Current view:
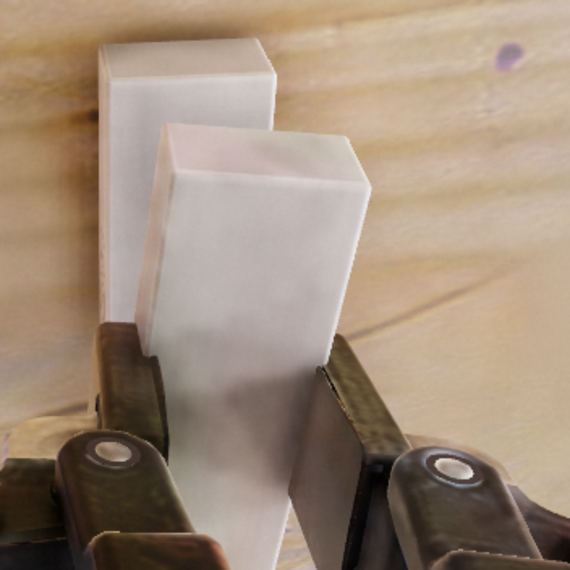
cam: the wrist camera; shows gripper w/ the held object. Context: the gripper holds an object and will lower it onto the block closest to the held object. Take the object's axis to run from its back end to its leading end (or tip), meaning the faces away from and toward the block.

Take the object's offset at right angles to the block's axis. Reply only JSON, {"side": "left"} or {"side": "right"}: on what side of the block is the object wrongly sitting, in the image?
{"side": "right"}

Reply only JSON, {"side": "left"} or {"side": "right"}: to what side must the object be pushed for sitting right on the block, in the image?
{"side": "left"}

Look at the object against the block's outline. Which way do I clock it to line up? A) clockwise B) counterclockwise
B

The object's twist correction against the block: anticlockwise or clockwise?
The twist correction is anticlockwise.

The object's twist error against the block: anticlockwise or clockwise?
The twist error is clockwise.

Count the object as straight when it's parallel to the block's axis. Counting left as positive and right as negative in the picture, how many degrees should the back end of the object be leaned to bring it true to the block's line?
-2.6°

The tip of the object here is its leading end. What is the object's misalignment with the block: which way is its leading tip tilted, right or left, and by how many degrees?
Right, 2.6 degrees

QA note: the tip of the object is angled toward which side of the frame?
Right
